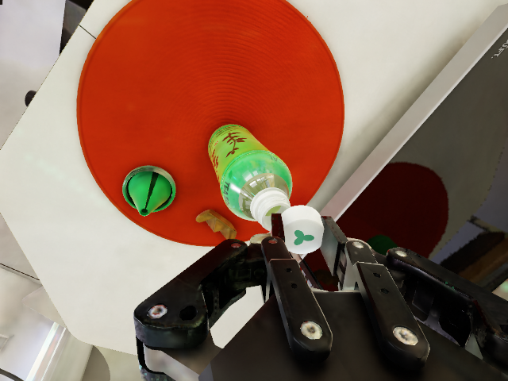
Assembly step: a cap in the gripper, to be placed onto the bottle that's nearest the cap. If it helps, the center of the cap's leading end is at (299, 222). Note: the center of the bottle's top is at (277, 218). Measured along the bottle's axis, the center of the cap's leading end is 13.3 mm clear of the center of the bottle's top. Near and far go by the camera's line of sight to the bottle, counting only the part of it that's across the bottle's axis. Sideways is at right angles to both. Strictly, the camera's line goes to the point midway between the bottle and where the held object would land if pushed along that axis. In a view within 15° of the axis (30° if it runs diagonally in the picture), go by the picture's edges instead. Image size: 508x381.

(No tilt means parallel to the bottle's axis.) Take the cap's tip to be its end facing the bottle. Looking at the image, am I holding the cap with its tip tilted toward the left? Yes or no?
No
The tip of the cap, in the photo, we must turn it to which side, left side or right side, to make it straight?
left
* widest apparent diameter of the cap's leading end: 43 px
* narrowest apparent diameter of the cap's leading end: 34 px
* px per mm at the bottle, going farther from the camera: 1.1
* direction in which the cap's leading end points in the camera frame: [0.04, -0.50, 0.87]
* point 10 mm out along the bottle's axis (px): (282, 225)
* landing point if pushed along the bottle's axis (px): (292, 213)
